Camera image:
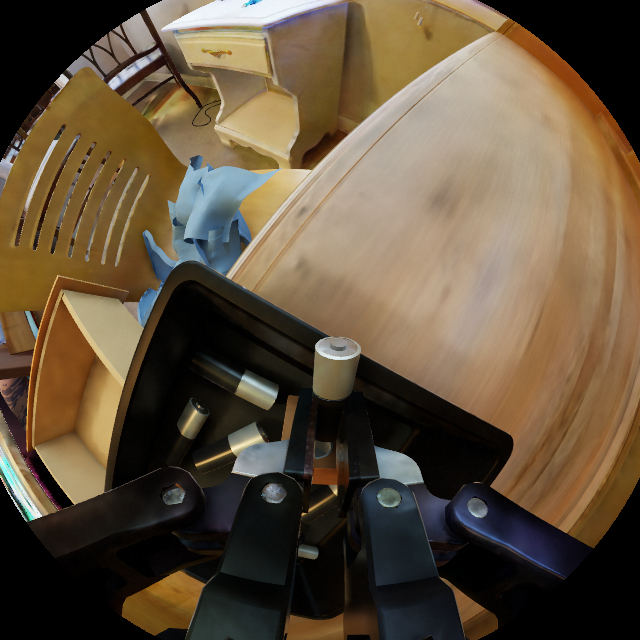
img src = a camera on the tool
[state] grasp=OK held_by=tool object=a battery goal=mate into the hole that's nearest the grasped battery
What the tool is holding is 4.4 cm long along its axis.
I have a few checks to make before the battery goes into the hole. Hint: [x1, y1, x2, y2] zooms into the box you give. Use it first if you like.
[250, 330, 410, 490]
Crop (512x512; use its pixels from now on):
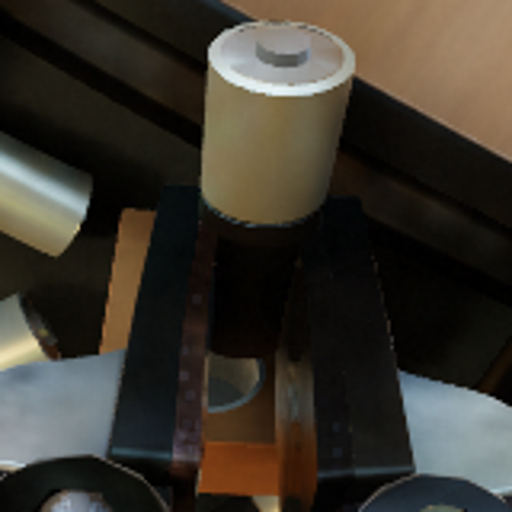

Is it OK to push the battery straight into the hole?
Not yet. Move the battery 4.2 mm to the left and 1.8 mm toward the viewer. Then guide it straight in.

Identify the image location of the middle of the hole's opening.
(202, 369)

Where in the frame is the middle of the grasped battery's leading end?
(242, 329)

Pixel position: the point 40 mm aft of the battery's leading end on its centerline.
(279, 77)

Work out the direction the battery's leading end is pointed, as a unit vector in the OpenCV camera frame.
[-0.06, 0.84, 0.55]

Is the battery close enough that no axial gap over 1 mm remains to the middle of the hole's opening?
no

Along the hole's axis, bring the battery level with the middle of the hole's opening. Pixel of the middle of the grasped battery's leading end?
(236, 362)

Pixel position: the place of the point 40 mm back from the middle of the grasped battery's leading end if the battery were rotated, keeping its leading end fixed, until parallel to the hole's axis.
(285, 75)

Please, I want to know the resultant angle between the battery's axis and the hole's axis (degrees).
0.9°
